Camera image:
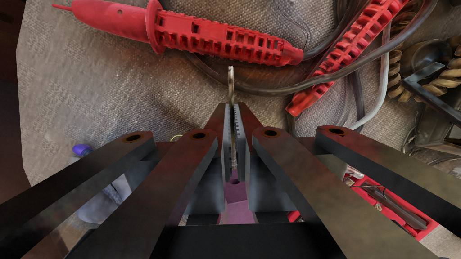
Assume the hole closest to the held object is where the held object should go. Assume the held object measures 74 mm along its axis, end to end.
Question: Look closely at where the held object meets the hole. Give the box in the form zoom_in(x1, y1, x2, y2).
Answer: zoom_in(180, 100, 290, 210)
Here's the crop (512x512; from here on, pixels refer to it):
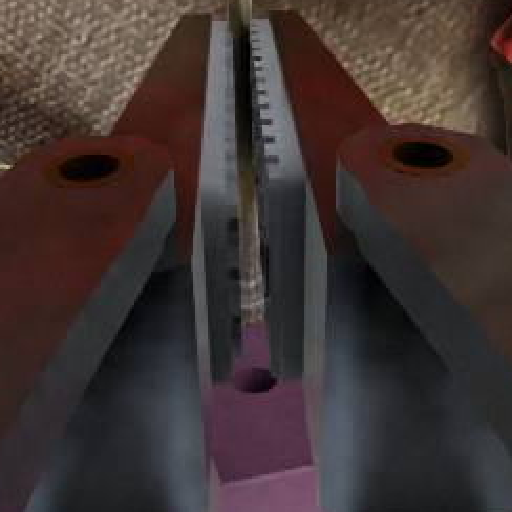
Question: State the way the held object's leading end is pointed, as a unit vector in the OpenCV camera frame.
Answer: [0.03, 0.96, 0.26]
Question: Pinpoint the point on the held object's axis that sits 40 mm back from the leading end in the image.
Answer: (242, 74)
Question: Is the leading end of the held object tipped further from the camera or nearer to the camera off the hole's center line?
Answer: further
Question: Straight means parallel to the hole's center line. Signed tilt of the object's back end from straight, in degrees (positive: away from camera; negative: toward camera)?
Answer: -1.8°
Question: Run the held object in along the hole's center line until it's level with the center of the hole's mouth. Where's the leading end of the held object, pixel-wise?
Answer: (251, 406)
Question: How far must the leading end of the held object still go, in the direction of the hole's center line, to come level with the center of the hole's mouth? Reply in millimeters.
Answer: 20.4 mm
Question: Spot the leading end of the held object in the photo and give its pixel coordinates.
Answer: (248, 303)
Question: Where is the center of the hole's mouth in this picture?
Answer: (253, 380)
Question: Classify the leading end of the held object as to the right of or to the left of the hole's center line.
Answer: left
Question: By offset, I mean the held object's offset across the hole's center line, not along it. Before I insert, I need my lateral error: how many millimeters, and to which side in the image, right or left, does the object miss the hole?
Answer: 0.6 mm, left
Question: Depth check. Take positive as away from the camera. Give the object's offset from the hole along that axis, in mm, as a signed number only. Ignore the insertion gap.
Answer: -8.2
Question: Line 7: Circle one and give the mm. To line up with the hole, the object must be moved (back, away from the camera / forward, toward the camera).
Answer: Back, away from the camera, 8.2 mm
